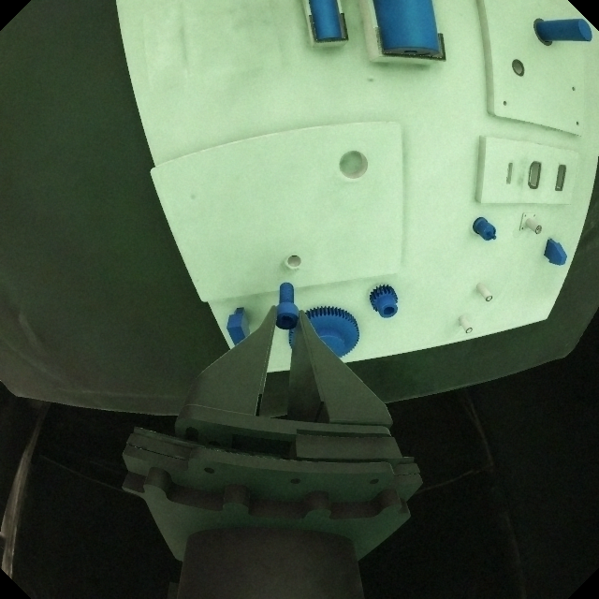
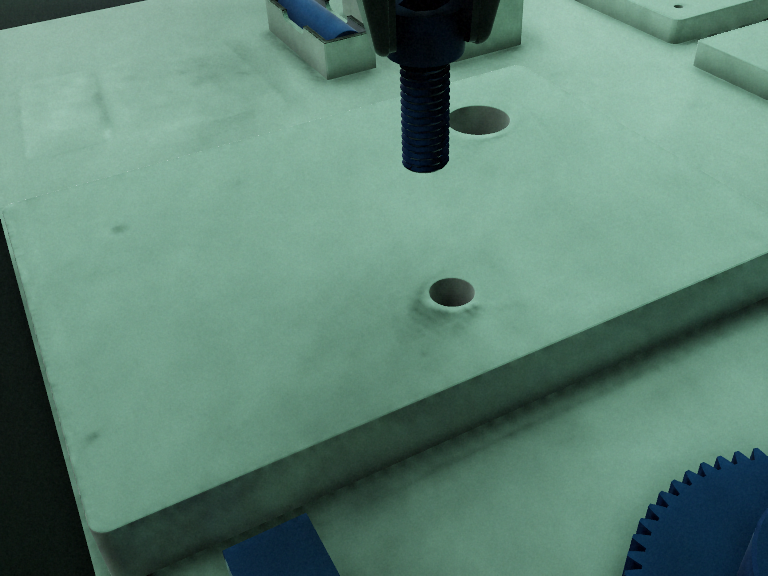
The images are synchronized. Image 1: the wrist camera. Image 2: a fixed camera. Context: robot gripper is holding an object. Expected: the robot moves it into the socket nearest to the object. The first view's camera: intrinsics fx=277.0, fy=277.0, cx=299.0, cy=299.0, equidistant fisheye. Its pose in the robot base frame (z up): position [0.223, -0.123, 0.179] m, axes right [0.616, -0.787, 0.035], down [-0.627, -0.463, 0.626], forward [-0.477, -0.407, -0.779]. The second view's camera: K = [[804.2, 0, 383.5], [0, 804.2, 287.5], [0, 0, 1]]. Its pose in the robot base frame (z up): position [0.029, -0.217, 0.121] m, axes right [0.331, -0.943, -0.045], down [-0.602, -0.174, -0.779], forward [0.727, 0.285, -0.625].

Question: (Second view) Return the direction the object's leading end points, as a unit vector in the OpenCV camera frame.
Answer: [0.04, 0.77, 0.63]
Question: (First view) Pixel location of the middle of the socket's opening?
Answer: [294, 261]
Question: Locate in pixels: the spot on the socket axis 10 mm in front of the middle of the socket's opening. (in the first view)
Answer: [294, 269]
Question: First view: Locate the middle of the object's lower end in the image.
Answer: [286, 287]
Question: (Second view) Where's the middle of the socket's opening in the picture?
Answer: [452, 291]
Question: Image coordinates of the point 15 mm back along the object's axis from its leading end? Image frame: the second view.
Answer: [424, 81]
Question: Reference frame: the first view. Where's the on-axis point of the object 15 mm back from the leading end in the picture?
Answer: [286, 304]
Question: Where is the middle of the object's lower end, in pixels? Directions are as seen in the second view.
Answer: [425, 162]
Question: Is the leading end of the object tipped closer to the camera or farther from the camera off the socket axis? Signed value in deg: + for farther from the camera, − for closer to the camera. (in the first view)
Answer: -1
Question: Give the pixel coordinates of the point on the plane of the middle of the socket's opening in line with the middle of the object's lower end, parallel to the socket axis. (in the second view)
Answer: [427, 296]
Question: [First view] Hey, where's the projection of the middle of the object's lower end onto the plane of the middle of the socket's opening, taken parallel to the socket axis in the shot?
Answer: [286, 261]
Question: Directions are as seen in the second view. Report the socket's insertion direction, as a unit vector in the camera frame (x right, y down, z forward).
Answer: [0.05, 0.78, 0.63]
